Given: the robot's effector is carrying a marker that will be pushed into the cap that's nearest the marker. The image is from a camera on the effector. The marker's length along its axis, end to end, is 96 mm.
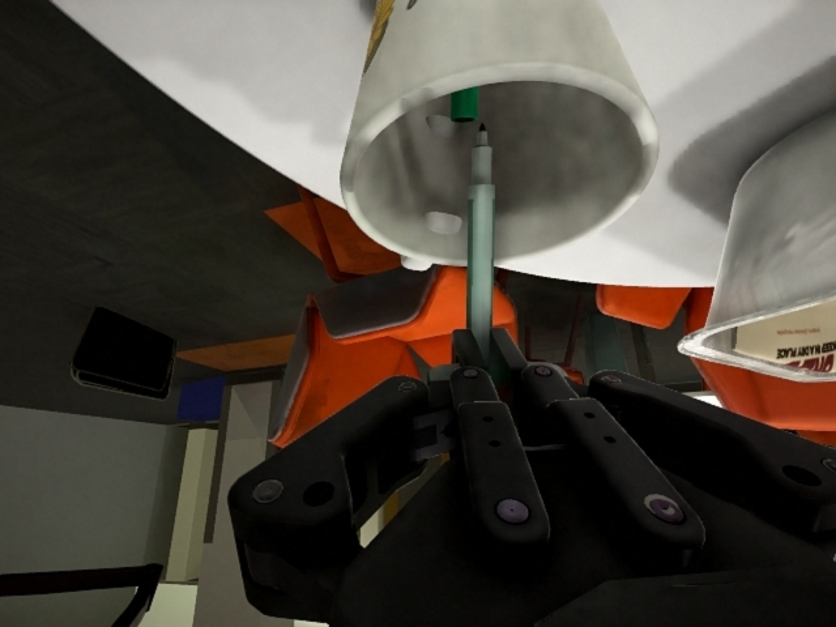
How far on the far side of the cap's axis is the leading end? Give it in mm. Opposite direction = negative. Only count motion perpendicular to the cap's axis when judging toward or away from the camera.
-5.8
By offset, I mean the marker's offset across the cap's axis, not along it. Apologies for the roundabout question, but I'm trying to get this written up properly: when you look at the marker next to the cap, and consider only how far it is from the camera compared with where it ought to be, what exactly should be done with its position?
Move it farther from the camera
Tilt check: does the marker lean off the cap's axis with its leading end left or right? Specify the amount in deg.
0°
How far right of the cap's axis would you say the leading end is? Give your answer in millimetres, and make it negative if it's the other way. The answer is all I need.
6.7
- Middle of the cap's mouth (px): (464, 119)
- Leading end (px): (482, 123)
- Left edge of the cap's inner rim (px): (454, 120)
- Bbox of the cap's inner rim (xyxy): [454, 117, 473, 122]
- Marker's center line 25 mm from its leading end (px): (481, 195)
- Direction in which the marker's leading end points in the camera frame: [-0.01, -0.98, -0.20]
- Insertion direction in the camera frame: [-0.01, -0.98, -0.20]
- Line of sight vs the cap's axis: 78°
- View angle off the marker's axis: 78°
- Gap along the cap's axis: 2.6 mm
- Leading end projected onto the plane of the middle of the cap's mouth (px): (482, 115)
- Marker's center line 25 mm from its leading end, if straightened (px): (480, 195)
